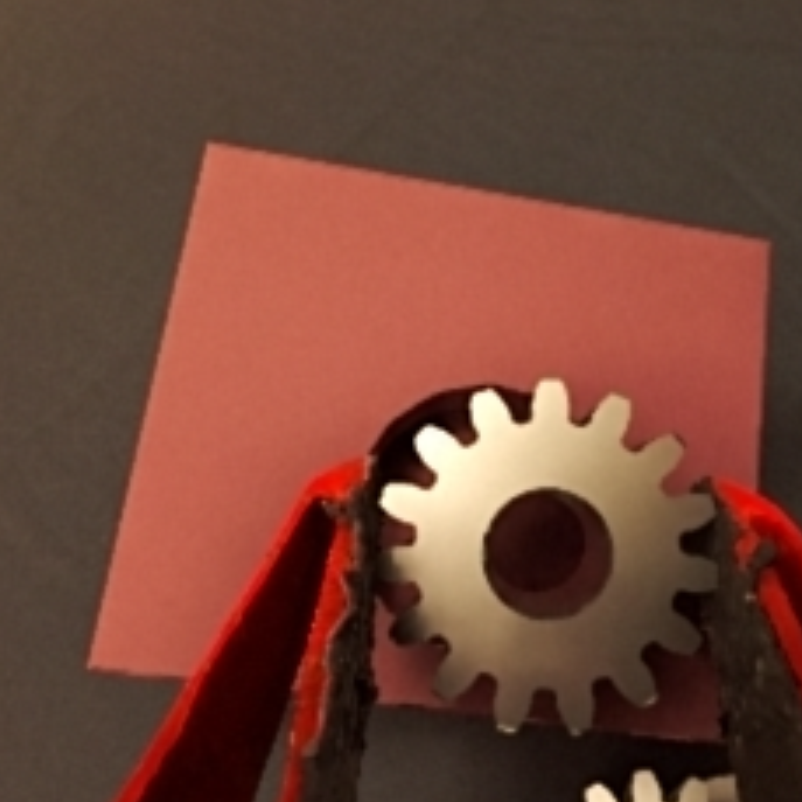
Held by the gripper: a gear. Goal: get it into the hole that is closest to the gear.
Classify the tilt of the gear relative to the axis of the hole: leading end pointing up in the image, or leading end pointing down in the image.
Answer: up

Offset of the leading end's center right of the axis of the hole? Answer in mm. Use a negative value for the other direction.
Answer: 6

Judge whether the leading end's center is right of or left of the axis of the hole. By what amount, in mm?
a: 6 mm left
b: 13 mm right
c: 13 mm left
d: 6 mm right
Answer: d
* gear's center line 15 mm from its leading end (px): [541, 548]

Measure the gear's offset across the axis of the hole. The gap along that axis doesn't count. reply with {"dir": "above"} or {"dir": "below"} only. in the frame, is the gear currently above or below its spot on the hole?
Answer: {"dir": "below"}

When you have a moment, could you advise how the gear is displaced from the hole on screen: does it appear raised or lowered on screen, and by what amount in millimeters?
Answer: Lowered, 5 mm

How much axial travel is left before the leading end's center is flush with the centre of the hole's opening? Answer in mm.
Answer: Hard to tell when looking along the axis: about 4 to 18 mm. A look from the side would help.

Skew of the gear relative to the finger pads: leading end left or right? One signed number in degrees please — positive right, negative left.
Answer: 0
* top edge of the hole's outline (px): [487, 384]
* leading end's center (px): [535, 542]

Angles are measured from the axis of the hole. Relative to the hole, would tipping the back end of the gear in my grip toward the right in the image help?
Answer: Yes

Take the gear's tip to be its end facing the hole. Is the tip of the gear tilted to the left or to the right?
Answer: The tip is tilted to the right.
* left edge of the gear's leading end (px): [395, 540]
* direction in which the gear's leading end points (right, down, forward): [0.01, 0.08, 1.00]
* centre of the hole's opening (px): [487, 515]
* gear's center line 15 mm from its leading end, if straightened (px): [554, 534]
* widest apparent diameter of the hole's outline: 271 px
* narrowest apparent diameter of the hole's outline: 267 px
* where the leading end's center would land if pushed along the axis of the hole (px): [527, 545]
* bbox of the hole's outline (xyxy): [352, 384, 620, 654]
